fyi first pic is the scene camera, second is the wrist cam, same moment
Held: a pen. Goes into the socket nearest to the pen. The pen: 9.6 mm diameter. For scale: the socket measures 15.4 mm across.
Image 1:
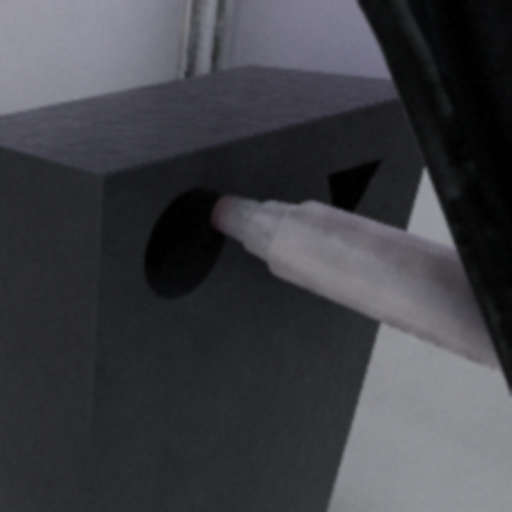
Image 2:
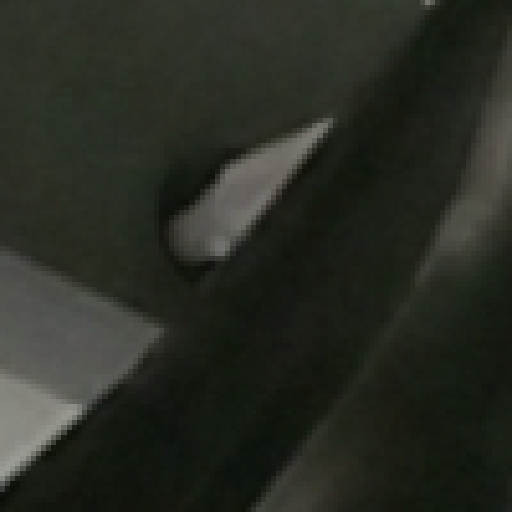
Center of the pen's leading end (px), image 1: (217, 209)
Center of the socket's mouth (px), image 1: (186, 245)
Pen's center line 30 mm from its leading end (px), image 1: (430, 291)
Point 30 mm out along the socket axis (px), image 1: (397, 319)
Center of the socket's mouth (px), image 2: (225, 221)
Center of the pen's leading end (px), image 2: (182, 240)
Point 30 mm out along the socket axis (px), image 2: (410, 152)
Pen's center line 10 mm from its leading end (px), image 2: (241, 217)
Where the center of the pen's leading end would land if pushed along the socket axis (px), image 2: (177, 242)
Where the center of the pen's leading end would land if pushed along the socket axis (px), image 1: (212, 207)
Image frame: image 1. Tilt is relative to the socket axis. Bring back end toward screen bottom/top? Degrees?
Toward screen top, 3.6°
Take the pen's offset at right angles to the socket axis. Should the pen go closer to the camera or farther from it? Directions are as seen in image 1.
Closer
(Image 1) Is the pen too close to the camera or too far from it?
Too far
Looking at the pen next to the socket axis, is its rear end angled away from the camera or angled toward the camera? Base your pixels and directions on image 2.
Away
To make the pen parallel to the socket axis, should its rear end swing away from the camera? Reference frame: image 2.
No
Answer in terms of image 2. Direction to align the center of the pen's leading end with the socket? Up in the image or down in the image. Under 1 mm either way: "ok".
ok
